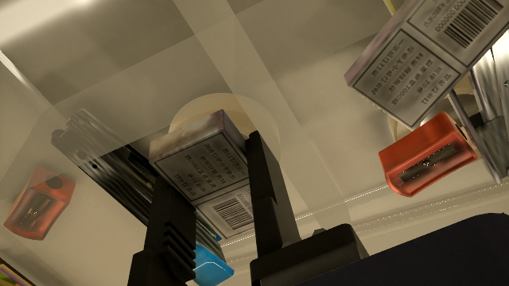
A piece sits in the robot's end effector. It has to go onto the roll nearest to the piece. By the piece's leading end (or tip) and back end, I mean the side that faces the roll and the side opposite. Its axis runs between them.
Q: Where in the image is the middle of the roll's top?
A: (223, 157)
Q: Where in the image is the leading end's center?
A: (222, 170)
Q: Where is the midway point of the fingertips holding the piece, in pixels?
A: (216, 170)
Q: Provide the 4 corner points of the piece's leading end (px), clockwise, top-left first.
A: (149, 141), (222, 107), (287, 195), (223, 220)
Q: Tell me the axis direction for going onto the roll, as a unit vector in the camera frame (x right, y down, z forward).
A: [-0.03, -0.63, 0.77]
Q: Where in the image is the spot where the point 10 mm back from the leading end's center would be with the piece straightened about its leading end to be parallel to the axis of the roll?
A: (222, 189)
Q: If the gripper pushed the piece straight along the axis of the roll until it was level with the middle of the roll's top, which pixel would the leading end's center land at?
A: (223, 137)
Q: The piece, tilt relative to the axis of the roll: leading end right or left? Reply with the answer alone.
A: Left
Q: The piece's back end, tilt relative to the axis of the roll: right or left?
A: Right
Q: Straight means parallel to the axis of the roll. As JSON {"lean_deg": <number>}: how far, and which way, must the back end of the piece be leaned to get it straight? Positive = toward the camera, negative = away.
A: {"lean_deg": 3}
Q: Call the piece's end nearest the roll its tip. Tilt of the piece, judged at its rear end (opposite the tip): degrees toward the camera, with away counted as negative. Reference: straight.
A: -3°
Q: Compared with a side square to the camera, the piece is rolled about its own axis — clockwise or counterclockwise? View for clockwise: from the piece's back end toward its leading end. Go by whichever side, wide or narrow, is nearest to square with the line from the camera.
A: Counterclockwise
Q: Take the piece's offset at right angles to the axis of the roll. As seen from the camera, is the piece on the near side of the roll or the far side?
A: near
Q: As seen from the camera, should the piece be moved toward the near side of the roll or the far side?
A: far
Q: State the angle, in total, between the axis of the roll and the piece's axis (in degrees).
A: 5°
